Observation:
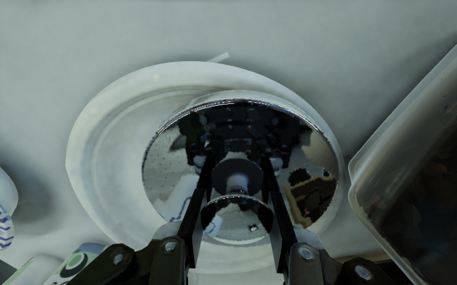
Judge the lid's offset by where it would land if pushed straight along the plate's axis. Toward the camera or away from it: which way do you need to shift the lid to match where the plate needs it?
Away
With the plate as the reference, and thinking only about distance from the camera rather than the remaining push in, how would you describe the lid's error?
Closer to the camera than the target
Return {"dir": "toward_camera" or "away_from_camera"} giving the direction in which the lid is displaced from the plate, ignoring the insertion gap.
{"dir": "toward_camera"}
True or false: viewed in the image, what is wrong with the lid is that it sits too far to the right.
True
